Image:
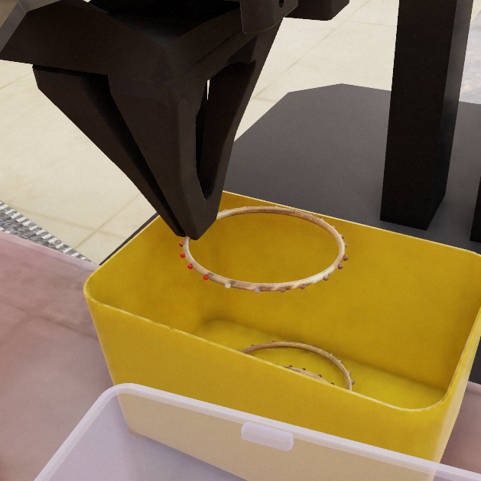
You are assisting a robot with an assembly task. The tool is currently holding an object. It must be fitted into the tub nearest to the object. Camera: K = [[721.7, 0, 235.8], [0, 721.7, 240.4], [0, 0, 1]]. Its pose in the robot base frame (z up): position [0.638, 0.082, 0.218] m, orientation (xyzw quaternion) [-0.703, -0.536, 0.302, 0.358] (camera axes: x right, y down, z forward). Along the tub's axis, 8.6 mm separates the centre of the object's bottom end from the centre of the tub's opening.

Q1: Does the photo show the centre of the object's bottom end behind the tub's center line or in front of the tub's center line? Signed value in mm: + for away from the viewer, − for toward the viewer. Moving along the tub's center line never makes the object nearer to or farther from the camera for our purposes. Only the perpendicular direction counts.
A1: 5.6

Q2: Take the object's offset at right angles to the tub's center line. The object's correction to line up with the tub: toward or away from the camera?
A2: Toward

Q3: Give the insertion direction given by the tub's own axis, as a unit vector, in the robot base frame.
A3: [0.00, 0.00, -1.00]

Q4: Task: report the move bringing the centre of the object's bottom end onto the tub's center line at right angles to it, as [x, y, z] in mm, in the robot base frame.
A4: [7.8, 6.8, 0.0]

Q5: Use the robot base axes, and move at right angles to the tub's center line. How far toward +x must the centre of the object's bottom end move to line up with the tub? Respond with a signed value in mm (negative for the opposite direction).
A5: 7.8

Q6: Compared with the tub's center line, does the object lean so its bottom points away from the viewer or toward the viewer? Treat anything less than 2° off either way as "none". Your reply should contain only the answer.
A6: toward

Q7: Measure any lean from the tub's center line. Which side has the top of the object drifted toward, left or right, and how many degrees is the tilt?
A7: Right, 2°

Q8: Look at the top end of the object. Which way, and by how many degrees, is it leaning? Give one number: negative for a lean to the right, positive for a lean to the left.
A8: -2°

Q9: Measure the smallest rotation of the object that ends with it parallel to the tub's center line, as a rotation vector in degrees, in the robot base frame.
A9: [4, 4, 0]

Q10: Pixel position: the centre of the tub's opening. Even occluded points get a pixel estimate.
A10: [289, 278]

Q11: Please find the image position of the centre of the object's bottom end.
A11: [263, 248]

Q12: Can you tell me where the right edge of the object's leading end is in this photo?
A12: [348, 250]

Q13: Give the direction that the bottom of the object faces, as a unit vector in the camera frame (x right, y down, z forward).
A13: [0.00, 0.87, 0.49]

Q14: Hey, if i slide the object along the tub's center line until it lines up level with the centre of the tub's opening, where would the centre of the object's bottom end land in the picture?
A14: [264, 268]

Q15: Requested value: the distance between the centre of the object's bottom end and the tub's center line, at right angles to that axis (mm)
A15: 10.4 mm
